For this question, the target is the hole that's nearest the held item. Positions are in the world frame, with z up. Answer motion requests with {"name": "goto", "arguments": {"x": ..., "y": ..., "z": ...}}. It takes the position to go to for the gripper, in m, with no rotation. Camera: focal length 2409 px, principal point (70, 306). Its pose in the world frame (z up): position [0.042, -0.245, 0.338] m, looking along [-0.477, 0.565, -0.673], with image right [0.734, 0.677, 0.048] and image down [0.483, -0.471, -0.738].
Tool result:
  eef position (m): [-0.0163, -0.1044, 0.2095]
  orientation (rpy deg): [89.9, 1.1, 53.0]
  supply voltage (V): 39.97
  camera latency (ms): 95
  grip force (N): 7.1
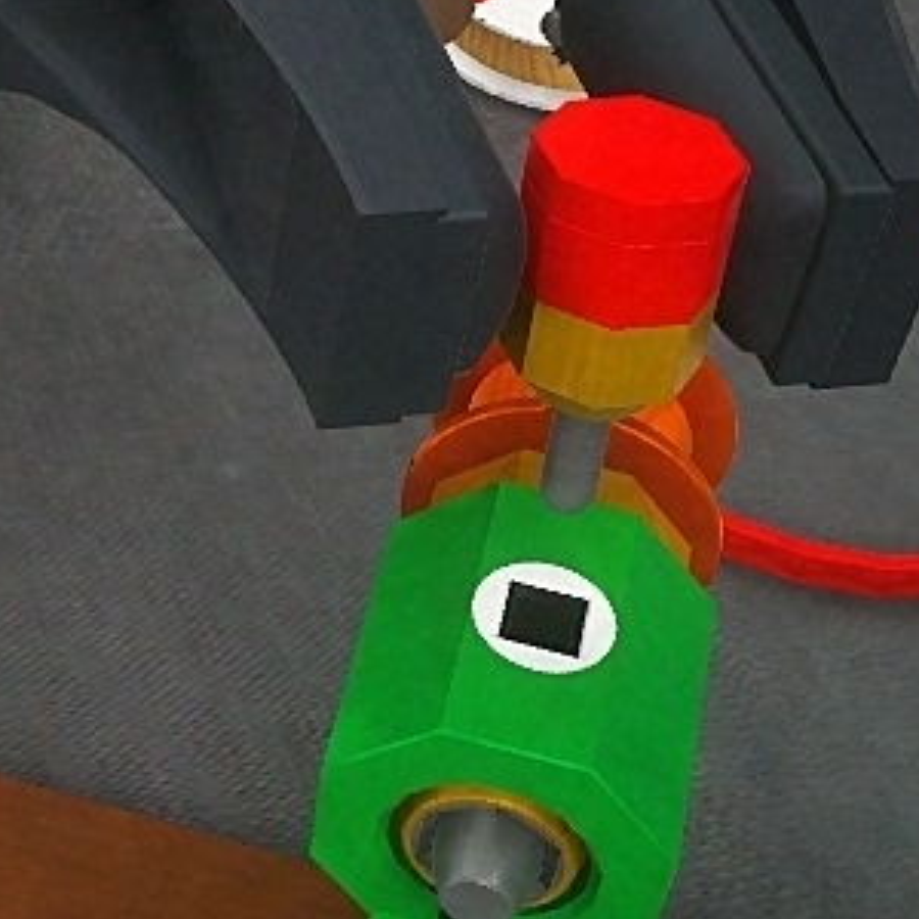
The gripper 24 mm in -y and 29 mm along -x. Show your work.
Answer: Now at [-0.0163, -0.1044, 0.2095]
Move by [-0.0290, -0.0240, 0.0000]
x: -0.0163 - 0.0290 = -0.0453
y: -0.1044 - 0.0240 = -0.1284
z: 0.2095 + 0.0000 = 0.2095
So: {"name": "goto", "arguments": {"x": -0.0453, "y": -0.1284, "z": 0.2095}}
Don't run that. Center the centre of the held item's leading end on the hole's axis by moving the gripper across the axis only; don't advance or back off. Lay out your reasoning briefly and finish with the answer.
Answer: Now at [-0.0163, -0.1044, 0.2095]
Move by [0.0019, -0.0022, 0.0000]
x: -0.0163 + 0.0019 = -0.0144
y: -0.1044 - 0.0022 = -0.1066
z: 0.2095 + 0.0000 = 0.2095
So: {"name": "goto", "arguments": {"x": -0.0144, "y": -0.1066, "z": 0.2095}}
